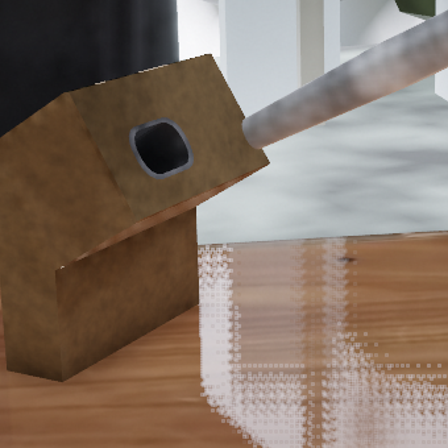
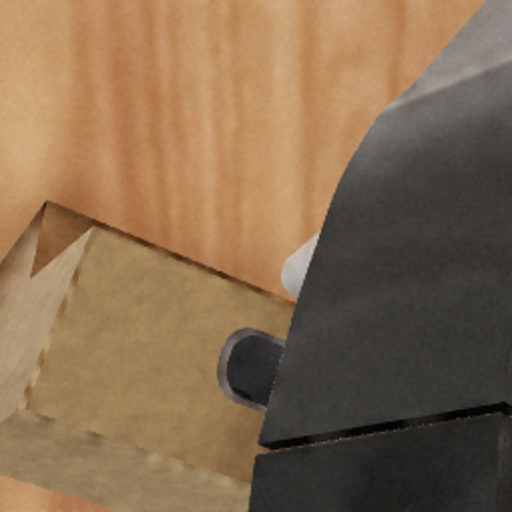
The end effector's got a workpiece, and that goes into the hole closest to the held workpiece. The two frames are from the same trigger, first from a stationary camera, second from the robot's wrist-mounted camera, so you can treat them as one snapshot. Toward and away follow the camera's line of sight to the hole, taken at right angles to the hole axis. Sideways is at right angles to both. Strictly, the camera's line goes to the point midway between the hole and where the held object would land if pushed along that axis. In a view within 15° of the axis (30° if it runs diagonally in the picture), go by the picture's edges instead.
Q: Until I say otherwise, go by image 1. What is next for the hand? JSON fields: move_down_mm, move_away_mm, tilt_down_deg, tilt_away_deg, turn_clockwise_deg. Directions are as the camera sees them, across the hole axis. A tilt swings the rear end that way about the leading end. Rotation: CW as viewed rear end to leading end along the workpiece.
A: {"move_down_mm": -6.4, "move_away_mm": -5.1, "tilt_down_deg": -4, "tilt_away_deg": 5, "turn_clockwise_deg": 0}
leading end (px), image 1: (258, 130)
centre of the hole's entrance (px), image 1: (162, 147)
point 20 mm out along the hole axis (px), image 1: (243, 96)
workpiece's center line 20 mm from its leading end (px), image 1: (347, 87)
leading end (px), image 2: (309, 282)
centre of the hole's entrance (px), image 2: (273, 375)
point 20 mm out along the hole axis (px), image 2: (351, 327)
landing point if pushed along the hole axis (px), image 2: (249, 321)
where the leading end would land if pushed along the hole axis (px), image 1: (194, 169)
